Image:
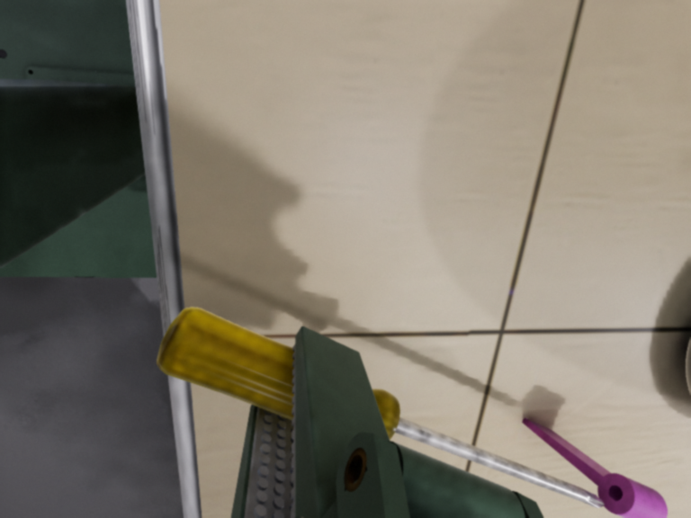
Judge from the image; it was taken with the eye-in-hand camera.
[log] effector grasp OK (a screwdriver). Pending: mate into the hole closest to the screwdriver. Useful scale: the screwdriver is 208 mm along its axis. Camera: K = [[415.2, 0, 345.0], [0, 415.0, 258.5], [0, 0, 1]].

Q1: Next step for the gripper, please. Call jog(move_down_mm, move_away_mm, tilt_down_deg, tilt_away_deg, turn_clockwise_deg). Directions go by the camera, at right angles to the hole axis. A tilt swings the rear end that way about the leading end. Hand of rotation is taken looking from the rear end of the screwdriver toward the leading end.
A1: jog(-6.7, -4.1, 0, 0, 0)
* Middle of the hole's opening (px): [615, 493]
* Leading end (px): [603, 504]
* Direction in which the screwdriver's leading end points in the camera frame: [0.84, 0.44, 0.32]
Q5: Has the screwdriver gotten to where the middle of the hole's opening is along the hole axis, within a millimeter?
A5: Yes
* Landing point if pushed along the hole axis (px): [604, 504]
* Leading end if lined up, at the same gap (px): [614, 492]
